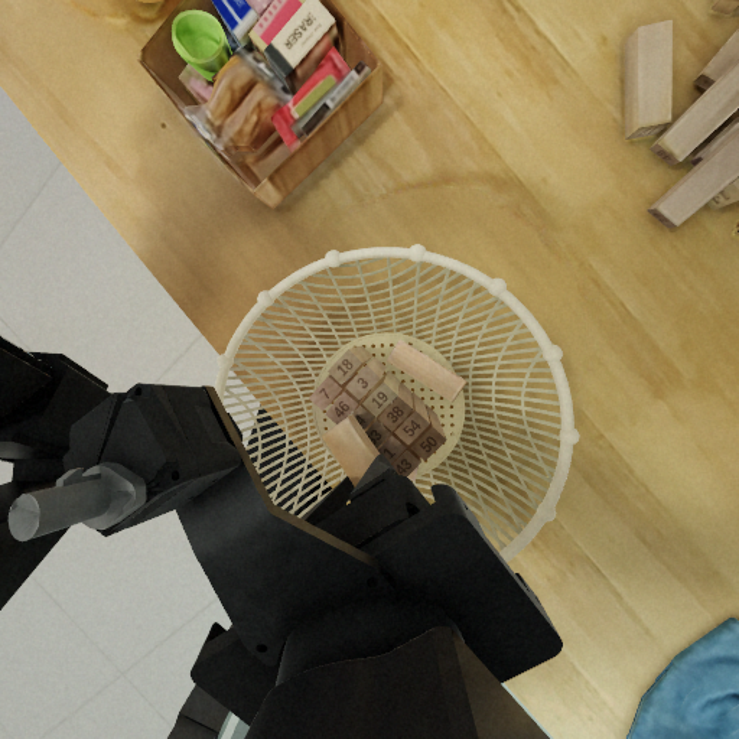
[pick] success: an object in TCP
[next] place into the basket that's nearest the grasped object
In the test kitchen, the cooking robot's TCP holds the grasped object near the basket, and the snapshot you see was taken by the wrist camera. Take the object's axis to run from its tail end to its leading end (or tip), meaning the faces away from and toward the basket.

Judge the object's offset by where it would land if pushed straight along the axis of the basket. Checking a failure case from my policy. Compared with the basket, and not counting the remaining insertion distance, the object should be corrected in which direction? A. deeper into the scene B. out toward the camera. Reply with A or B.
B

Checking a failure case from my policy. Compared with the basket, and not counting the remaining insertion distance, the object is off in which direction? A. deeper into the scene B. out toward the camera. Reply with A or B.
A

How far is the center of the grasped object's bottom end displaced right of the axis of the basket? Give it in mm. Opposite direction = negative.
-2.4

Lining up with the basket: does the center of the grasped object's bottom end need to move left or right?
right

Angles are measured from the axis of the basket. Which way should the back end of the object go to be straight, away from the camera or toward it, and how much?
Away from the camera, 6 degrees.

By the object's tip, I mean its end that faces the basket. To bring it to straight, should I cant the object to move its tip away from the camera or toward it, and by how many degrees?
Tip toward the camera, 6°

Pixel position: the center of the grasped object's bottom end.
(368, 464)

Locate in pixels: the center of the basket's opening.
(379, 435)

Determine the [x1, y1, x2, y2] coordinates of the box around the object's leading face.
[327, 413, 410, 516]

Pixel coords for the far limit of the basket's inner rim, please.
(339, 584)

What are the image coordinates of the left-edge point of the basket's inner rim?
(219, 389)

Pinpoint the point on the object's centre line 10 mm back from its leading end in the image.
(365, 469)

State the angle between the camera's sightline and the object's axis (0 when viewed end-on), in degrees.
20°

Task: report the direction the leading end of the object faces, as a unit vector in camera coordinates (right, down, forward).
[0.17, 0.00, 0.98]

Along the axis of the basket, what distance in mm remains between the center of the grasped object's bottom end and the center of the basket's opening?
Can't tell exactly from this far: probably 0 to 12 mm. A closer look would help.

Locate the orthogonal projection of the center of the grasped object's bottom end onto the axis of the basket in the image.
(378, 439)

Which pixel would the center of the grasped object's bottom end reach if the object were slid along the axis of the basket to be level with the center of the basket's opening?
(369, 459)
